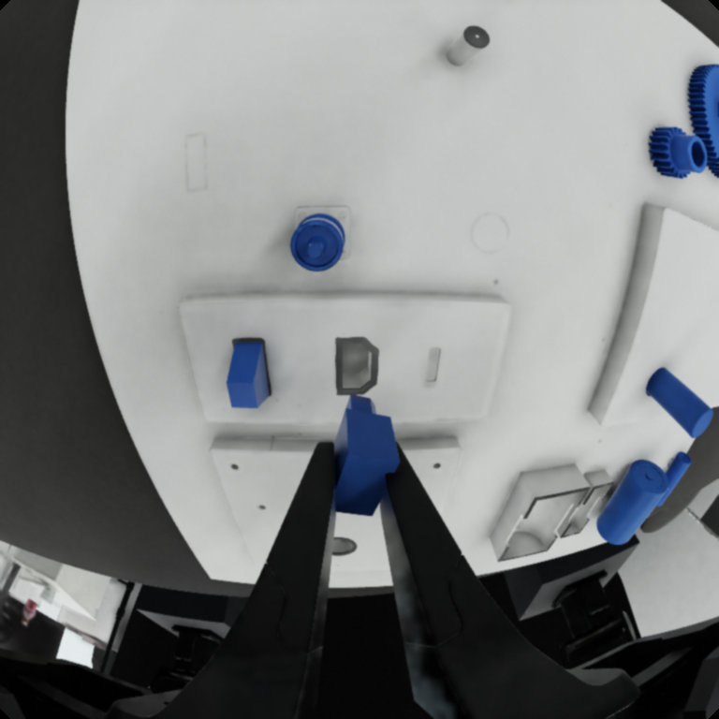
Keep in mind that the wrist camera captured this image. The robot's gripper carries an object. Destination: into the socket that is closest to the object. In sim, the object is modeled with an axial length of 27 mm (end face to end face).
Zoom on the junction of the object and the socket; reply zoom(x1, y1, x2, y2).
zoom(250, 260, 510, 520)
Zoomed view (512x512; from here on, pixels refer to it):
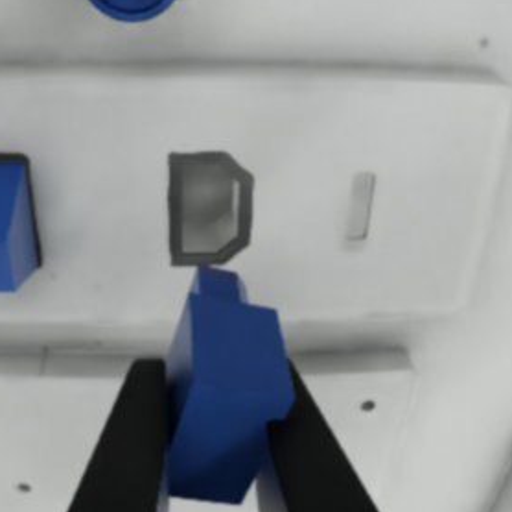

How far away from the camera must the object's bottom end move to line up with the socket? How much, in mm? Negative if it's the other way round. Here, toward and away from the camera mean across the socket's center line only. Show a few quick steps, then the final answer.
Leading end at (208, 313), socket at (210, 211)
Gap along the axis ≈ 24.3 mm
Pushed straight in, it lands at (203, 229)
Its miss has a component of 17.3 px away from the camera
Scale that way ≈ 4.82 px/mm
Offset = 17.3 / 4.82 = 3.6 mm
Answer: -3.6

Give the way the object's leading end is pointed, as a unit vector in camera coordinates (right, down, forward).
[-0.06, -0.48, 0.88]

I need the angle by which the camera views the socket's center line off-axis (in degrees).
30
